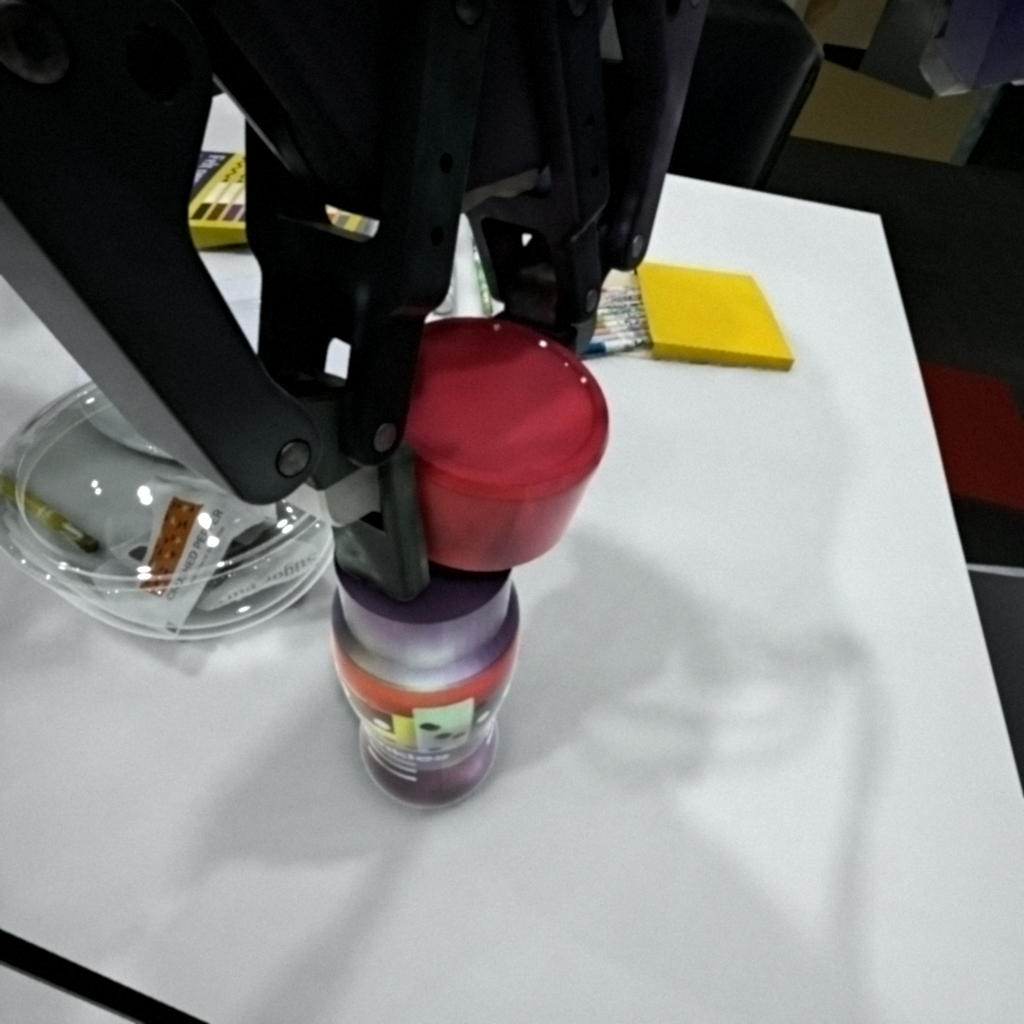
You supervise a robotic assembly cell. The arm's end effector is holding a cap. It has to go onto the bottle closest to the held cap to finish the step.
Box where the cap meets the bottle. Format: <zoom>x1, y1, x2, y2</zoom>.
<zoom>210, 310, 670, 770</zoom>
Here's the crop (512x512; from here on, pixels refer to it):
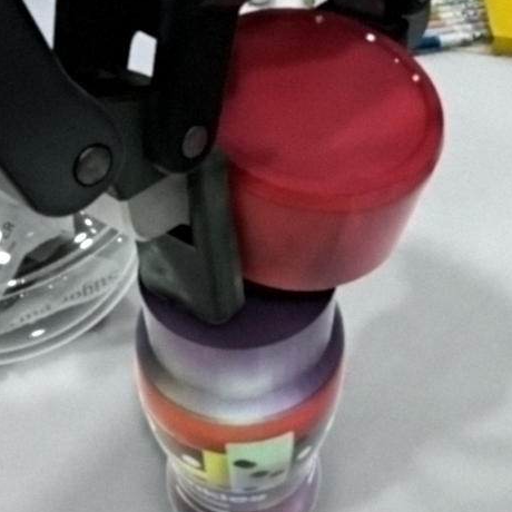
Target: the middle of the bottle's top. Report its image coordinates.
(239, 264)
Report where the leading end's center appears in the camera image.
(293, 187)
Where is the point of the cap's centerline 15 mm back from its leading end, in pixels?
(304, 136)
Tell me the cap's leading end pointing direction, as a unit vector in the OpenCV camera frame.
[-0.20, 0.62, 0.76]
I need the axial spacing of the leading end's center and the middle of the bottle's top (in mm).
11
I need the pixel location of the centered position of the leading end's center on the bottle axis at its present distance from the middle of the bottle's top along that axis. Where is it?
(238, 227)
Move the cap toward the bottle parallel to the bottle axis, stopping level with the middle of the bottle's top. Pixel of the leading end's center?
(291, 224)
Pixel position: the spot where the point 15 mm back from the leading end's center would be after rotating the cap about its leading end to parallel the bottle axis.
(295, 131)
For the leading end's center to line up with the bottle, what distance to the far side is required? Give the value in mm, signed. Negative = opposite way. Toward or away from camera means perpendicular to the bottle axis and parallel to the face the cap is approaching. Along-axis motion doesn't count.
-12
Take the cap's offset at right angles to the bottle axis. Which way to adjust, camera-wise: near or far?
Near.
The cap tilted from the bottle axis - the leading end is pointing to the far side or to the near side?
far side
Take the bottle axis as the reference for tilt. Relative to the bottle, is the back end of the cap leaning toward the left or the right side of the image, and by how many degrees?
Toward the right side, 7 degrees
